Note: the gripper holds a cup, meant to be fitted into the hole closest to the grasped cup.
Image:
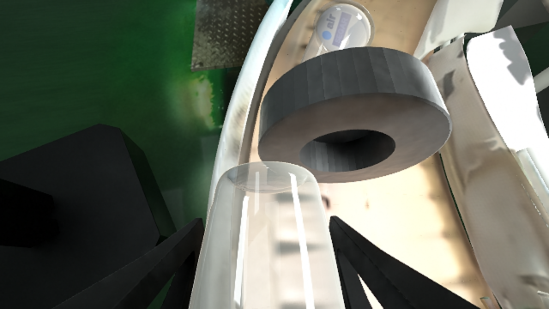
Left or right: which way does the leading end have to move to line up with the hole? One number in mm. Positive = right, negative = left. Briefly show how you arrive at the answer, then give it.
Leading end at (267, 178), hole at (344, 154)
Gap along the axis ≈ 24.0 mm
Pushed straight in, it lands at (269, 138)
Its miss has a component of 74.0 px left
Scale that way ≈ 1.69 px/mm
Offset = 74.0 / 1.69 = 43.8 mm
=> 43.8
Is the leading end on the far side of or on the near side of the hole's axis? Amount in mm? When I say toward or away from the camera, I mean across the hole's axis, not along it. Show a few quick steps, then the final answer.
Leading end at (267, 178), hole at (344, 154)
Gap along the axis ≈ 24.0 mm
Pushed straight in, it lands at (269, 138)
Its miss has a component of 21.4 px to the near side
Scale that way ≈ 0.81 px/mm
Offset = 21.4 / 0.81 = 26.4 mm
=> 26.4 mm to the near side
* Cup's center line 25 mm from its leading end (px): (267, 229)
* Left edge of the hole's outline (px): (298, 157)
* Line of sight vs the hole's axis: 64 degrees
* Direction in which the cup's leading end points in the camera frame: [-0.01, -0.90, 0.44]
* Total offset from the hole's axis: 51.1 mm
